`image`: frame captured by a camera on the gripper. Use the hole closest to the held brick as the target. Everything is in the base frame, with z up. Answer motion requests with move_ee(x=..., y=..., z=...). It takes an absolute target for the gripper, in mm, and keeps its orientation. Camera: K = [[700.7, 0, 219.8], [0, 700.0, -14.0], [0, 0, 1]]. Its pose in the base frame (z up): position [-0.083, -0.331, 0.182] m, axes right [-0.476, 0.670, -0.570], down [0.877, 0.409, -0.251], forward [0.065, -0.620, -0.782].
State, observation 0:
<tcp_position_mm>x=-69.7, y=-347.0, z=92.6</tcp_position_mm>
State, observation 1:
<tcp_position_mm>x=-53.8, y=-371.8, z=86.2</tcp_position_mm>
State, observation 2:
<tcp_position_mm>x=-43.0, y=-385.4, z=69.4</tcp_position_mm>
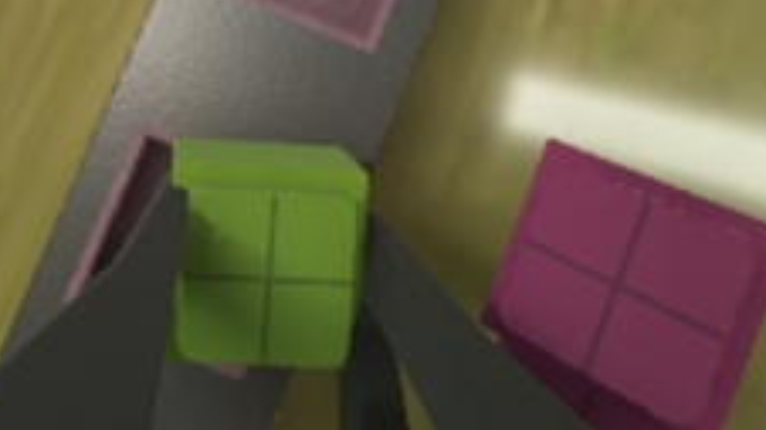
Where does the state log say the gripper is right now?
x=-43.0, y=-385.4, z=69.4
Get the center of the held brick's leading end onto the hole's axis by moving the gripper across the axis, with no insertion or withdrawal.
move_ee(x=-31.0, y=-390.4, z=75.3)
